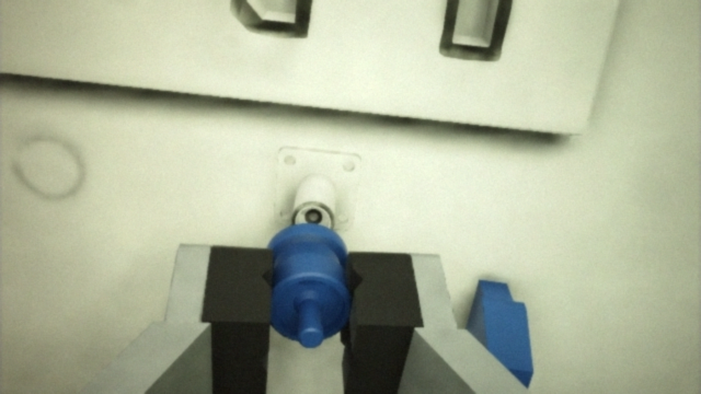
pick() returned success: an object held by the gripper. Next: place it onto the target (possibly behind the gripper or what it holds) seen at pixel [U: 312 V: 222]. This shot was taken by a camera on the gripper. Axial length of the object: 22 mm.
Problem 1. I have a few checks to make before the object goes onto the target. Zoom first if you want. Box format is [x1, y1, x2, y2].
[210, 150, 410, 350]
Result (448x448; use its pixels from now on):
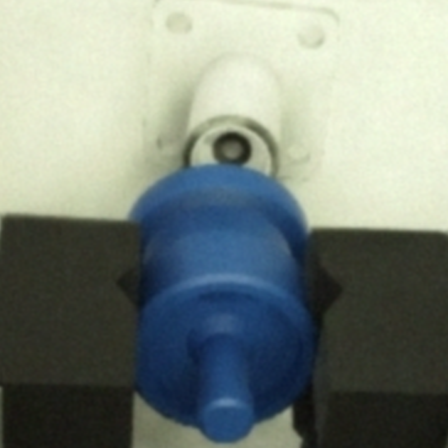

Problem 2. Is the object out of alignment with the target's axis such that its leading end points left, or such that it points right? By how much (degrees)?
left, 5.5°

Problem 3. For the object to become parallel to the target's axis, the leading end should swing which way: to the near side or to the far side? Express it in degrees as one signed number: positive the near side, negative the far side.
-2.8

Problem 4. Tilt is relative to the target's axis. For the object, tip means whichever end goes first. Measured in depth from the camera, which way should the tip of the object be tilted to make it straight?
Away from the camera
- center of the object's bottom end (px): (215, 241)
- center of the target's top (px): (230, 161)
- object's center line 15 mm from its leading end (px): (222, 356)
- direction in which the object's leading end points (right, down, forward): [-0.08, -0.46, 0.88]
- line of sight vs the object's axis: 32.6°
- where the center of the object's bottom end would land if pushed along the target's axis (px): (225, 161)
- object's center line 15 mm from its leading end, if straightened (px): (202, 346)
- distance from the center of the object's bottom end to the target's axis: 0.4 mm
